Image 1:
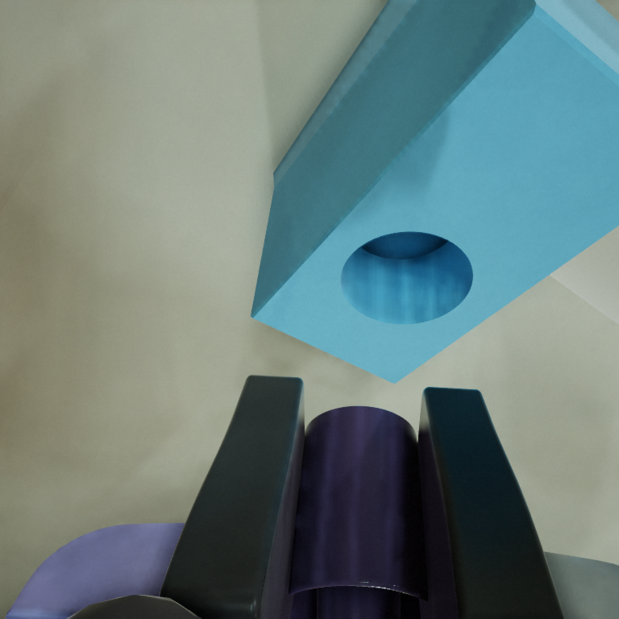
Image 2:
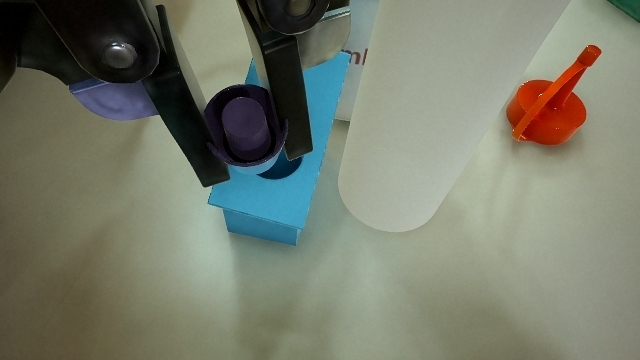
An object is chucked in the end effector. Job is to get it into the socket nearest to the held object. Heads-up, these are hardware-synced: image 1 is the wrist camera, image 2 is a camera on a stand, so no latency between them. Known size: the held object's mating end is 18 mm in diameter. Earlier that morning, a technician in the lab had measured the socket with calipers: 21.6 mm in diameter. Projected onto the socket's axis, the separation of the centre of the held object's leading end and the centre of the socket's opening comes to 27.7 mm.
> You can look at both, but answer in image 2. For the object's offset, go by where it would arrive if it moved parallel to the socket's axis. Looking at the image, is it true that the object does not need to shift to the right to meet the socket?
No
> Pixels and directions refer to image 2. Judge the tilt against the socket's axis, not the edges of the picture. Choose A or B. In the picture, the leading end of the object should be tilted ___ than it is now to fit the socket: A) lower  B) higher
B
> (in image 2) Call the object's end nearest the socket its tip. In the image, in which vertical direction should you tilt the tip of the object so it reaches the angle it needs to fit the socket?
Up
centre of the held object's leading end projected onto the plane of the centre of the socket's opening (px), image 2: (256, 162)
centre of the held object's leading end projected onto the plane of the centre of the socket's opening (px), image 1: (362, 292)
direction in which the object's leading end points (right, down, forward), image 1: [0.07, -0.72, 0.69]
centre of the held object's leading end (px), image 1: (359, 436)
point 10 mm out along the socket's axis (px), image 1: (408, 327)
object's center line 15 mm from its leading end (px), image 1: (359, 543)
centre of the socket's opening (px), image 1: (405, 281)
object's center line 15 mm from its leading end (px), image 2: (247, 133)
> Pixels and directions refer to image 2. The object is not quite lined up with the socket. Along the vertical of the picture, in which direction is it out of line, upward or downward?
Downward
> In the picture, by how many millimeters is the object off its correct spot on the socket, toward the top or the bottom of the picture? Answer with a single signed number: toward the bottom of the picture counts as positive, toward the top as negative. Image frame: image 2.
+5 mm
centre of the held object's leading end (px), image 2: (251, 147)
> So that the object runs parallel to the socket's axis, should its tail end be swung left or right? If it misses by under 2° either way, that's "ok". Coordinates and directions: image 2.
ok
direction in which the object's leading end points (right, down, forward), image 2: [-0.10, 0.14, 0.98]
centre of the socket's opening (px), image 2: (273, 148)
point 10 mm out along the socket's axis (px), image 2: (273, 142)
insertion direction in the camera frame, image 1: [0.07, -0.74, 0.67]
